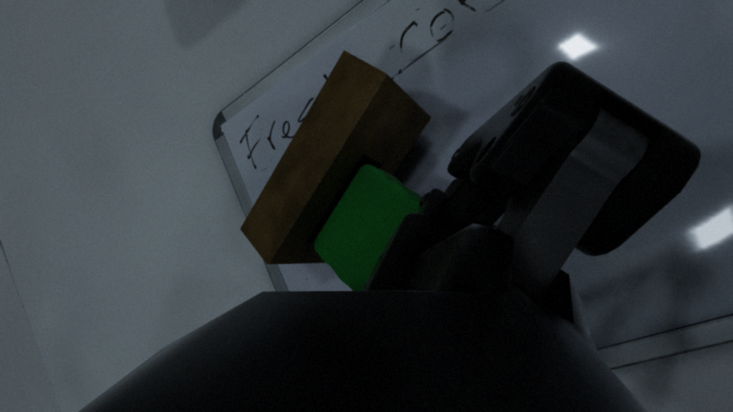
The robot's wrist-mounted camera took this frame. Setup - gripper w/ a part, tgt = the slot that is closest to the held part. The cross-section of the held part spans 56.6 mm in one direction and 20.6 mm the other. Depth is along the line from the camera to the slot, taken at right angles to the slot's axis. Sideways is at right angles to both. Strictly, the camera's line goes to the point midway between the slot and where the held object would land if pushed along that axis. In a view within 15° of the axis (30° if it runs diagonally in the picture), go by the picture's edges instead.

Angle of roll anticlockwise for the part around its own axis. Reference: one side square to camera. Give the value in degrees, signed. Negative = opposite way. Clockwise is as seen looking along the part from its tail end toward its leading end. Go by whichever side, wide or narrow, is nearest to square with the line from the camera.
17
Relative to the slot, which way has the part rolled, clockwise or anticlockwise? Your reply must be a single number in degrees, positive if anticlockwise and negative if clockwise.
0
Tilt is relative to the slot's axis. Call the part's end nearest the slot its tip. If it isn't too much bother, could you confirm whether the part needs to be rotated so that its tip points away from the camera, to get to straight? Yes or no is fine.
No
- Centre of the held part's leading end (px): (348, 207)
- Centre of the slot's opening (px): (344, 202)
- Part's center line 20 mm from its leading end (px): (371, 228)
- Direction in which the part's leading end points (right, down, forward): [-0.63, -0.55, 0.55]
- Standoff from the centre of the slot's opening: 3.2 mm
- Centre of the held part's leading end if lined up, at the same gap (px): (348, 206)
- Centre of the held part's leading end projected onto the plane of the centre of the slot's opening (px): (344, 203)
